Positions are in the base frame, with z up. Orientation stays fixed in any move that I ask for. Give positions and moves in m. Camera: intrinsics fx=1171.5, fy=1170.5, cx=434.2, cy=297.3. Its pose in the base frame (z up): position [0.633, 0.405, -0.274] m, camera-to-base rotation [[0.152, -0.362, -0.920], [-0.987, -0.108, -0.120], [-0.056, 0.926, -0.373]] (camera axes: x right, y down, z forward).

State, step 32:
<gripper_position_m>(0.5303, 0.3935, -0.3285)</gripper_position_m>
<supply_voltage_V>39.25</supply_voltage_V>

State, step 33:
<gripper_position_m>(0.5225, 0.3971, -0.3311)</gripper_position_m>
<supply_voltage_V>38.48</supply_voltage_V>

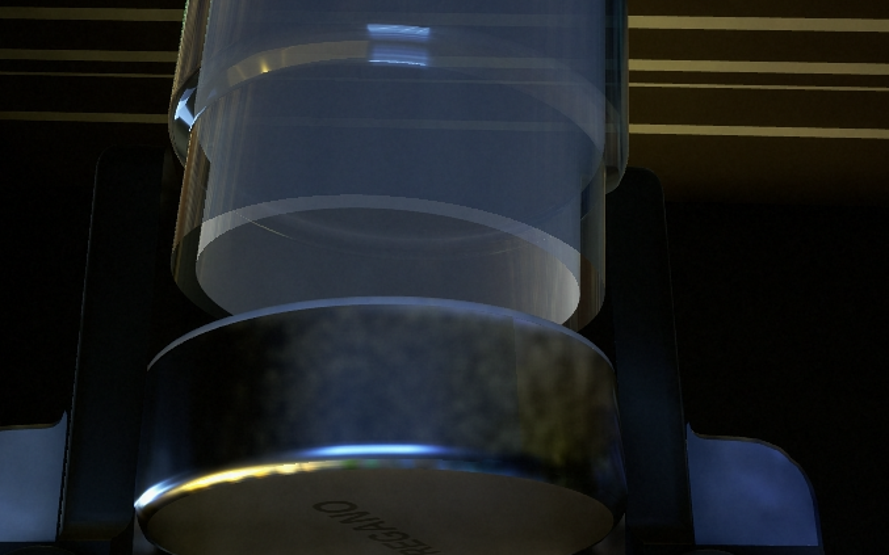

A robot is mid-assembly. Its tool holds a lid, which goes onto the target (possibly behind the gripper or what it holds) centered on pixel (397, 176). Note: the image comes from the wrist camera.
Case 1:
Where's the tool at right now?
(0.5225, 0.3971, -0.3311)

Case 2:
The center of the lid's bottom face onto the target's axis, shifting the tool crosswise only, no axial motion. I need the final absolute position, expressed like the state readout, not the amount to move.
(0.5306, 0.3979, -0.3311)

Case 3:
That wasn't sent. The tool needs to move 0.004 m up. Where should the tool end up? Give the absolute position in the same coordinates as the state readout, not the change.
(0.5225, 0.3971, -0.3271)
